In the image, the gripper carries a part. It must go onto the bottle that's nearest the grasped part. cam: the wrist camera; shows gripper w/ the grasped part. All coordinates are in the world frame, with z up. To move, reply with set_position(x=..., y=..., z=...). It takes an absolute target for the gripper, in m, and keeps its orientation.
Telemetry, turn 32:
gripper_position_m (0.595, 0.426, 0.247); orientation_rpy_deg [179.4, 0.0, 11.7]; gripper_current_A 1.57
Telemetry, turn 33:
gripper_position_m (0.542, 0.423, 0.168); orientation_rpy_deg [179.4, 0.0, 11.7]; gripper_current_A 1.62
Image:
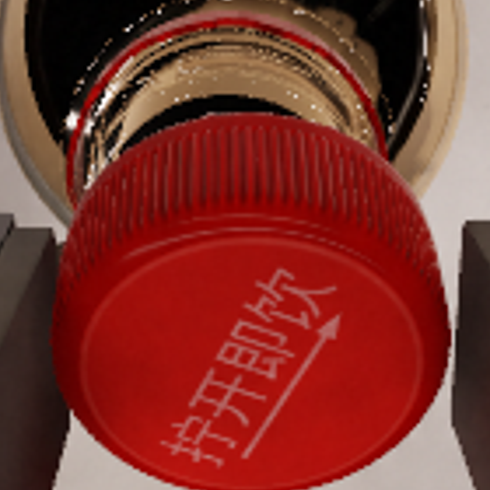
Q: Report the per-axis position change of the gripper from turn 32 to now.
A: (-0.053, -0.003, -0.079)
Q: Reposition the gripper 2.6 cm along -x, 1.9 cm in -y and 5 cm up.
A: set_position(x=0.516, y=0.404, z=0.218)
